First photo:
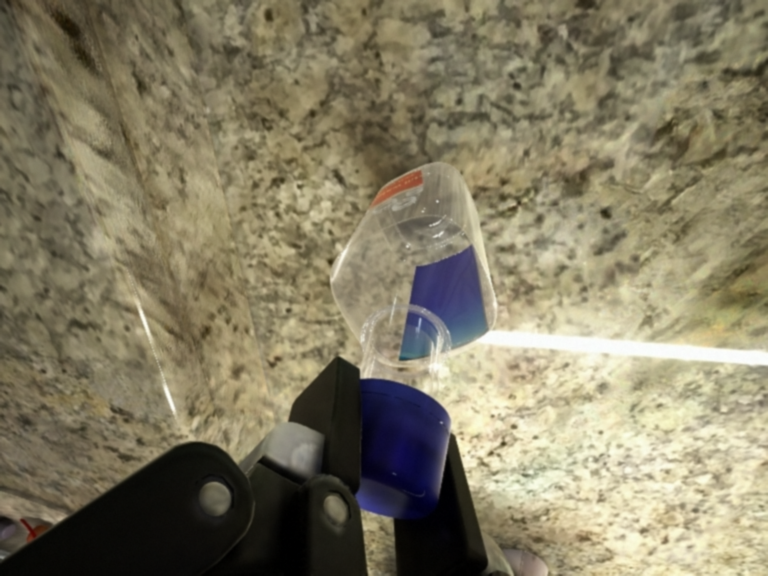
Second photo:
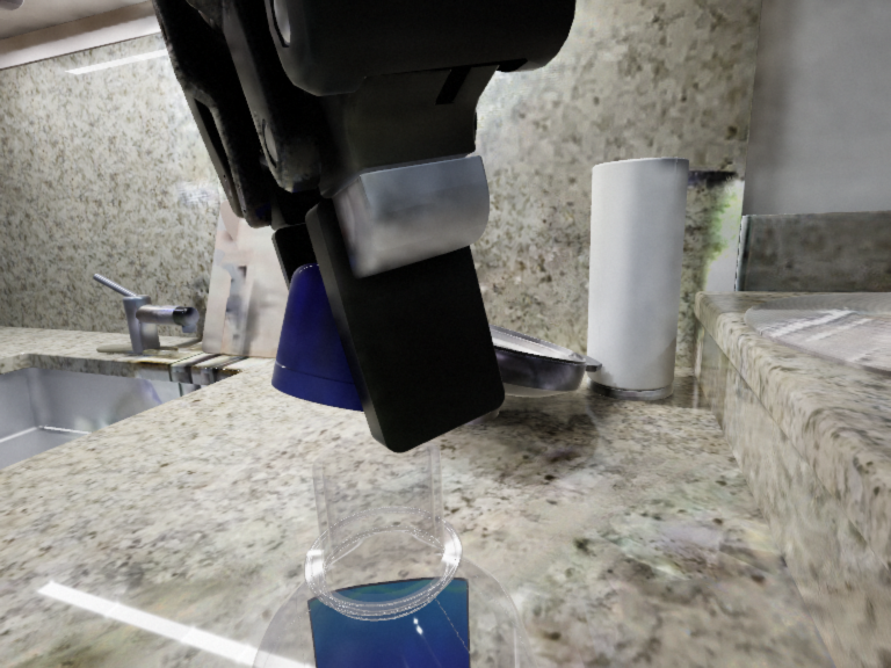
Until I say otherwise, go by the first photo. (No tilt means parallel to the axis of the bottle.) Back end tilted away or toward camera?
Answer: away
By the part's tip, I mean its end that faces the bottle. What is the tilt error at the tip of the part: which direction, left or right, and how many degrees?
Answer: Right, 5°
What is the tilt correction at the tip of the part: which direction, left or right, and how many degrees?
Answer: Left, 5°
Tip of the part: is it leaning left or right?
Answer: Right.
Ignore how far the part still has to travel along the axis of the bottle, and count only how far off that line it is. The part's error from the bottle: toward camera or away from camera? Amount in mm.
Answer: Toward camera, 4 mm.
